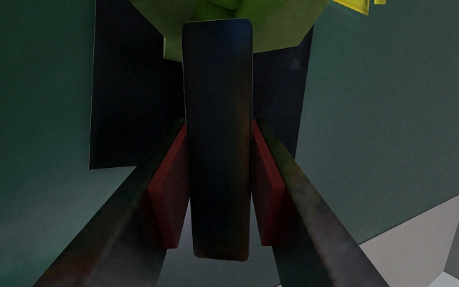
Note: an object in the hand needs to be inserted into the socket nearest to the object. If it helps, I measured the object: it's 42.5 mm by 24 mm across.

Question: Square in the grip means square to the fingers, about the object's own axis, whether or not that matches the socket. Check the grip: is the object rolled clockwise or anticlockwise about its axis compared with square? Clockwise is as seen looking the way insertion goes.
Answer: Anticlockwise
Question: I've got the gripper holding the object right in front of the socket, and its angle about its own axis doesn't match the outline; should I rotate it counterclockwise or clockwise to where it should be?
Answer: Rotate it 31° clockwise.
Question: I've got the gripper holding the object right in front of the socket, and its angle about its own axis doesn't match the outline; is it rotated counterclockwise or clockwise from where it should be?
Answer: It's rotated 31° counterclockwise from where it should be.
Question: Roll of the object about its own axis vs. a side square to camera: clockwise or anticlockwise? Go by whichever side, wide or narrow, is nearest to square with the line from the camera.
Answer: Anticlockwise
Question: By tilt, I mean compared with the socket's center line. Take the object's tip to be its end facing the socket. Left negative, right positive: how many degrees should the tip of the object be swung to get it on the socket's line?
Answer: 5°
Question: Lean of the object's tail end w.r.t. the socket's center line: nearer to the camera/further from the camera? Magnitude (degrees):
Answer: 1° further
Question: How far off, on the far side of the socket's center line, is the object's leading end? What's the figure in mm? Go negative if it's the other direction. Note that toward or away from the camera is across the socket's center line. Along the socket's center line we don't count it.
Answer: +4.1
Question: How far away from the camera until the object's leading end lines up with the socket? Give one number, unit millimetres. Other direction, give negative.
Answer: -4.1
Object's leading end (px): (224, 44)
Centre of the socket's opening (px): (226, 21)
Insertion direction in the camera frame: [0.08, -0.99, -0.15]
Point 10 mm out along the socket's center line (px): (224, 47)
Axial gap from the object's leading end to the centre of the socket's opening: 7.0 mm
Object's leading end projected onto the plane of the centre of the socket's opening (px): (225, 26)
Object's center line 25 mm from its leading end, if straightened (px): (220, 103)
